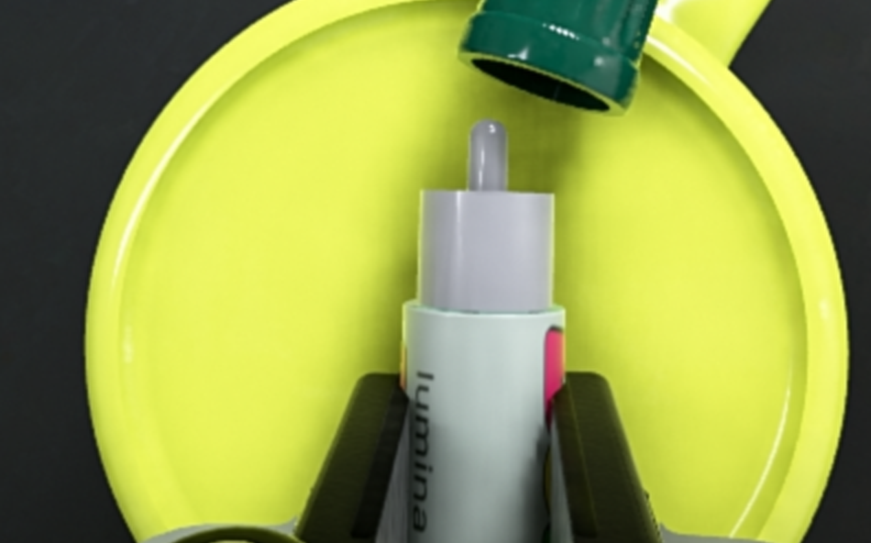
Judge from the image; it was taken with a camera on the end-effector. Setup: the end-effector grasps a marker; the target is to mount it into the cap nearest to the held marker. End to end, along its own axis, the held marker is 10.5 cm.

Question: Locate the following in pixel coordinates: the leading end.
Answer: (488, 118)

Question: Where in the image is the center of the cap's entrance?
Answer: (539, 85)

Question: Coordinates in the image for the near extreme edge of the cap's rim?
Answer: (545, 74)

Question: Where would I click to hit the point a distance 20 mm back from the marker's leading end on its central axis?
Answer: (485, 317)

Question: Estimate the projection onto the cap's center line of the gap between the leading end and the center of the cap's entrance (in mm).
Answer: 4.9

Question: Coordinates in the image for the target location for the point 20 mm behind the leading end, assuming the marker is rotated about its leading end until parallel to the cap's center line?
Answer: (421, 304)

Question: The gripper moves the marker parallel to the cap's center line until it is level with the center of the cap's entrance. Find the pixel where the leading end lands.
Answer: (504, 73)

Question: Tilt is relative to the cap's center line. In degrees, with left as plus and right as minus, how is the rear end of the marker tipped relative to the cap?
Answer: -19°

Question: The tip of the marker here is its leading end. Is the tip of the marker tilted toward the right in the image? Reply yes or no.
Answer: no
